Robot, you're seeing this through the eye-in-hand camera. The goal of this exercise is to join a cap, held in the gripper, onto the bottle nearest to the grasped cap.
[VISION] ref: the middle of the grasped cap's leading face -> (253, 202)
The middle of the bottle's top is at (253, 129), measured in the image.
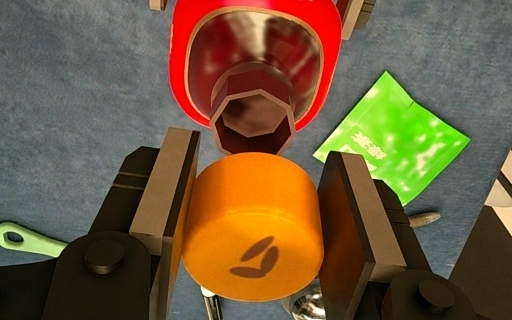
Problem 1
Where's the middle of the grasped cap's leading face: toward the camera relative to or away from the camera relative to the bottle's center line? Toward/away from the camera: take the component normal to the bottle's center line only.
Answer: Away

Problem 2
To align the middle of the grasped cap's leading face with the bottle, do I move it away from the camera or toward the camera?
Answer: Toward

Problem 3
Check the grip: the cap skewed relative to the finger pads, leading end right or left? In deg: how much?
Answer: Left, 1°

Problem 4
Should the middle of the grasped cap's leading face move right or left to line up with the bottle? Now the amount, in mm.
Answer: Left, 0.2 mm

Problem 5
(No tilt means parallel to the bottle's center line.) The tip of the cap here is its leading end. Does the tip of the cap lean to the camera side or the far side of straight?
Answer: It leans to the camera side, by 5°.

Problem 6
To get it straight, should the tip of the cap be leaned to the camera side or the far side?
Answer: Lean it 5° to the far side.
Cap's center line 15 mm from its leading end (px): (252, 250)
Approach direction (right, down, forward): [0.00, -0.54, 0.84]
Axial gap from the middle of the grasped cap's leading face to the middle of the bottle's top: 28.5 mm
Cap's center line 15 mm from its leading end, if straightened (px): (253, 246)
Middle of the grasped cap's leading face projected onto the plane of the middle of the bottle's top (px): (253, 141)
